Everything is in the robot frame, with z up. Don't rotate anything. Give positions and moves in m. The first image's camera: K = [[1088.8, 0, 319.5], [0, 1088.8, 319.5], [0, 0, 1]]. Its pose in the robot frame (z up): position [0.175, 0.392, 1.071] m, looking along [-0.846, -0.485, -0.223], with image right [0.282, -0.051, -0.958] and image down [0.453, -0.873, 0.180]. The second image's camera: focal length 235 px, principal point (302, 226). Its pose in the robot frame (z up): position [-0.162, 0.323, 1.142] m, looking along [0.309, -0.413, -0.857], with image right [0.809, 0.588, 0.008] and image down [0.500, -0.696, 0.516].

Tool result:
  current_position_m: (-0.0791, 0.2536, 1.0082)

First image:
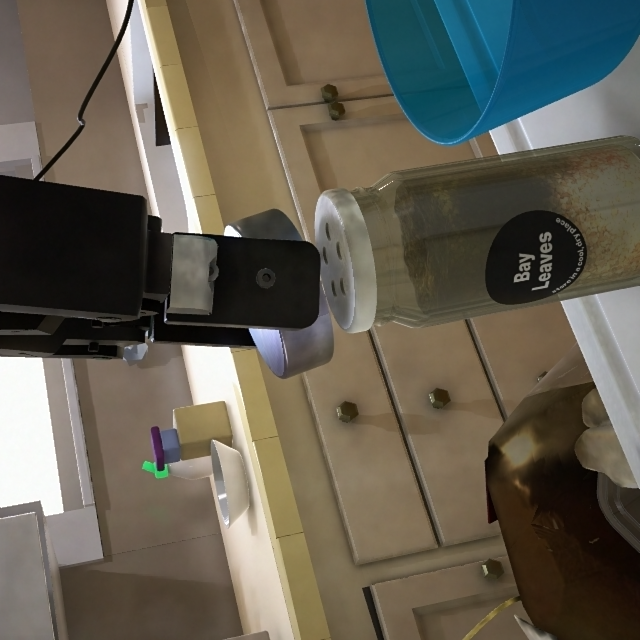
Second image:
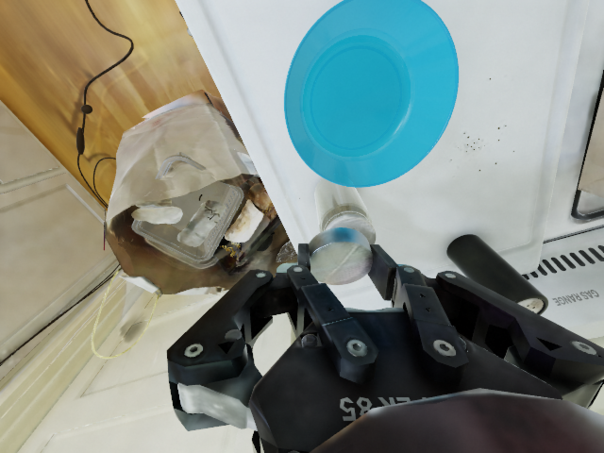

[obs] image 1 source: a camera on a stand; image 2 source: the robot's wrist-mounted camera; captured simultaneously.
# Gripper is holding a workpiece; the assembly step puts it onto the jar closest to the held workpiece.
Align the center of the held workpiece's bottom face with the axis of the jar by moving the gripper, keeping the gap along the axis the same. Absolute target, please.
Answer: (-0.0728, 0.2620, 1.0082)
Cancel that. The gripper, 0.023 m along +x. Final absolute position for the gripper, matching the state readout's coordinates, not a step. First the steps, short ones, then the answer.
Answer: Now at (-0.0791, 0.2536, 1.0082)
Move by (0.0230, 0.0000, 0.0000)
x: -0.0791 + 0.0230 = -0.0561
y: 0.2536 + 0.0000 = 0.2536
z: 1.0082 + 0.0000 = 1.0082
=> (-0.0561, 0.2536, 1.0082)
